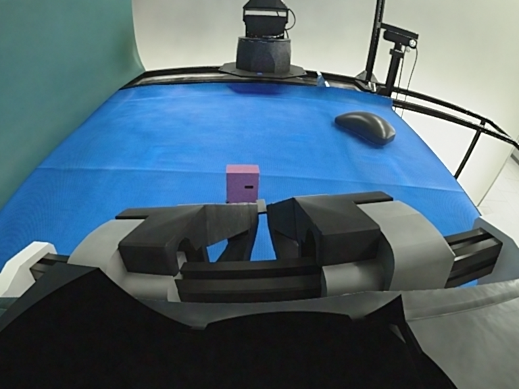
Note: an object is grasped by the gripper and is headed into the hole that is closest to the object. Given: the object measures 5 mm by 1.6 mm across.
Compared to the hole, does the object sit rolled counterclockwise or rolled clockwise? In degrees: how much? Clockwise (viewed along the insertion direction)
Can't tell exactly from this view: probably between 7 degrees clockwise and 29 degrees counterclockwise. A closer look or another angle would help.
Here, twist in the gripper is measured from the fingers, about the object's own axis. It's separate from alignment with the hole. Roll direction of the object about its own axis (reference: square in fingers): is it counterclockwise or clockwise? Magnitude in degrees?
Can't tell exactly from this view: somewhere between 25 degrees clockwise and 11 degrees counterclockwise. I'd look again from closer, or from another side.
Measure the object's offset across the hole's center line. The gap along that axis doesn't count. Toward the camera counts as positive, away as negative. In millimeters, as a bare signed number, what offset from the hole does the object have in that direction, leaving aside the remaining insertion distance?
2.9
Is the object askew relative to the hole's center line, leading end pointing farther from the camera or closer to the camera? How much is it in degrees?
Farther, 1 degree
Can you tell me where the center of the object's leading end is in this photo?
(260, 200)
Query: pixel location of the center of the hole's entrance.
(248, 187)
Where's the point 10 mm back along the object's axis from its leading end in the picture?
(261, 209)
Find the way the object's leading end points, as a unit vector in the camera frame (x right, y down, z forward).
[-0.09, -0.47, 0.87]
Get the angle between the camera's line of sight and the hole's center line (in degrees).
28 degrees
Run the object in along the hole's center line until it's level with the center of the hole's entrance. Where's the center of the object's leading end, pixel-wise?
(256, 182)
